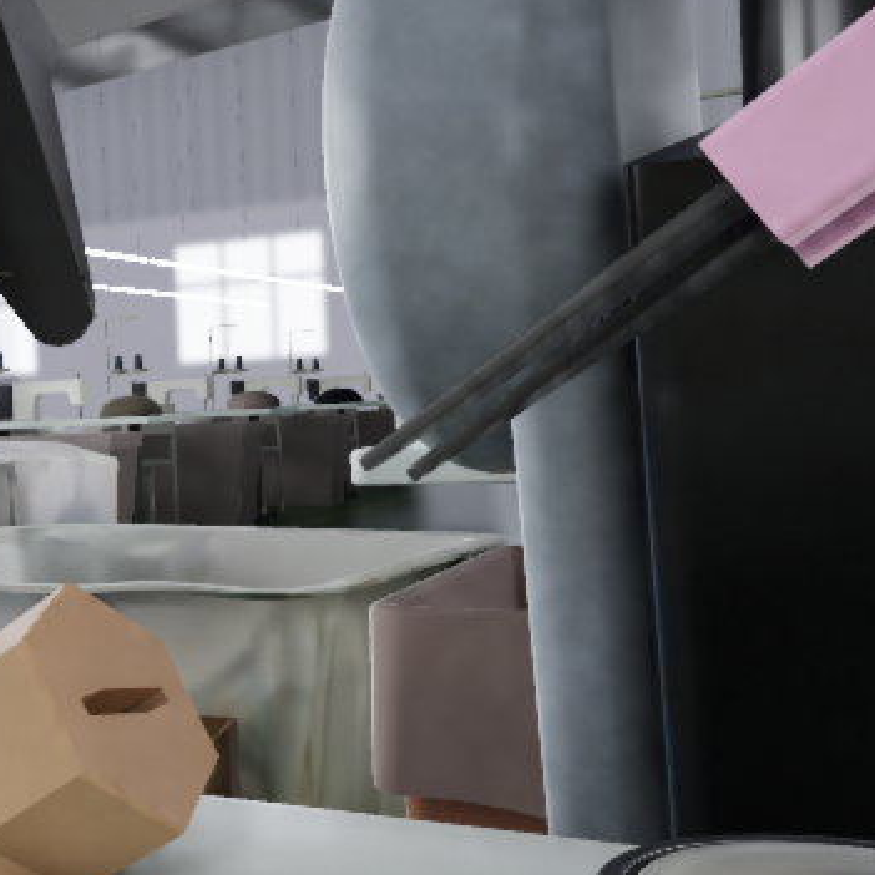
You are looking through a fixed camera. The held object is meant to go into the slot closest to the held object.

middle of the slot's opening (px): [126, 700]
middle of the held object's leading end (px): [386, 472]
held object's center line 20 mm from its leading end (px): [588, 328]
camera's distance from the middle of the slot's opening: 14.4 cm
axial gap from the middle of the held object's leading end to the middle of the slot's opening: 34 mm
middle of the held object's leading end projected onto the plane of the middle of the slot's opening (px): [107, 662]
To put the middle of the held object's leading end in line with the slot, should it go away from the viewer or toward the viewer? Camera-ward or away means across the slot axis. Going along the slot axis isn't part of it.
toward
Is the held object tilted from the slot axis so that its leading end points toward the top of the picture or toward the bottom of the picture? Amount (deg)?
1° down
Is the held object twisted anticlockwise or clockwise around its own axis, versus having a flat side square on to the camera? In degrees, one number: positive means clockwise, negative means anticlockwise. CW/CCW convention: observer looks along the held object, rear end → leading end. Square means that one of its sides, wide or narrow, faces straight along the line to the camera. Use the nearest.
19
